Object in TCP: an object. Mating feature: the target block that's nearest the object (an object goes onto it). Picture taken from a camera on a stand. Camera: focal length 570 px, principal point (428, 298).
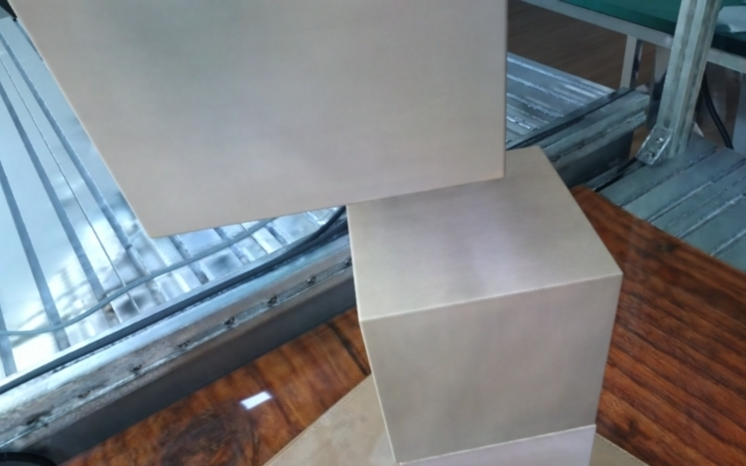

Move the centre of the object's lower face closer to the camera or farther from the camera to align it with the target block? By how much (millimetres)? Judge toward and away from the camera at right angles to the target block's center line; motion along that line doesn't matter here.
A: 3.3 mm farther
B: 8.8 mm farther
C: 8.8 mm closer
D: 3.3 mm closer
B

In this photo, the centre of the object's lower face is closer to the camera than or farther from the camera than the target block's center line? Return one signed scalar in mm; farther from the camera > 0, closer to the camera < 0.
-8.8
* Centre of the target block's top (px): (464, 217)
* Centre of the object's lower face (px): (323, 119)
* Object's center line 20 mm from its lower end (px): (298, 15)
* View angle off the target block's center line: 55 degrees
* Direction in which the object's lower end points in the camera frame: [0.09, 0.68, 0.73]
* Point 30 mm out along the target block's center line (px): (458, 105)
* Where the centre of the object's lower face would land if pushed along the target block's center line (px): (354, 253)
